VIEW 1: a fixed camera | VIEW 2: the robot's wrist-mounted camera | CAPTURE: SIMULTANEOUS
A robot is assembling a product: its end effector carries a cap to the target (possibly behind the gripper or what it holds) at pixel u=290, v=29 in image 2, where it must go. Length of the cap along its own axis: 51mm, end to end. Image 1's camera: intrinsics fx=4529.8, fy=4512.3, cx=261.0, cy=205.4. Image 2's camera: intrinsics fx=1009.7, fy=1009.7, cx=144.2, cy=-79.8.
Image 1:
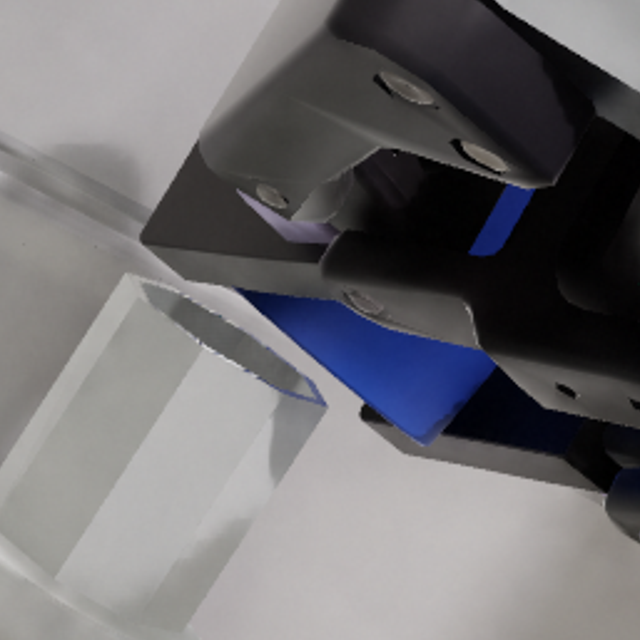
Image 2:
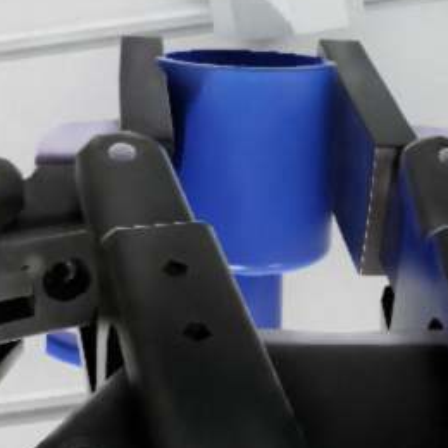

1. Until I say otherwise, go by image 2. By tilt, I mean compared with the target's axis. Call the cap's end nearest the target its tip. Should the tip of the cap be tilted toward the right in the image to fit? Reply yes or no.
no
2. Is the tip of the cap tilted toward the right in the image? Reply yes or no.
yes
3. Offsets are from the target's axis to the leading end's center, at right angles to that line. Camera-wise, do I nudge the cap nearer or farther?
farther
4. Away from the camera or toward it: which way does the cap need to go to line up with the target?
away
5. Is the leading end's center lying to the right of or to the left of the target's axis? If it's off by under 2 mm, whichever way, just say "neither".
left
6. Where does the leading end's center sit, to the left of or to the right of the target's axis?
left
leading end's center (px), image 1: (315, 354)
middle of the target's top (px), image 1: (226, 338)
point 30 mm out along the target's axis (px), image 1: (385, 95)
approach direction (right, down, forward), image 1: [-0.54, 0.83, 0.13]
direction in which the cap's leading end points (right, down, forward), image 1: [-0.65, 0.76, 0.02]
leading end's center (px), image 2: (244, 57)
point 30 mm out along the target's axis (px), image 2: (316, 209)
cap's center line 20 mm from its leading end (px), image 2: (241, 180)
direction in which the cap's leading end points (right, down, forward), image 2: [0.02, -1.00, 0.03]
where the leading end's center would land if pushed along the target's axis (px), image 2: (241, 37)
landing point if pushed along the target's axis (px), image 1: (298, 381)
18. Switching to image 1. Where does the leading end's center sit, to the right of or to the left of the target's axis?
right
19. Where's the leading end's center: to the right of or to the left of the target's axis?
right
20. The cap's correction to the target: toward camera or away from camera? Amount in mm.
Toward camera, 2.4 mm.
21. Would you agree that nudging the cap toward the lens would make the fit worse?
No
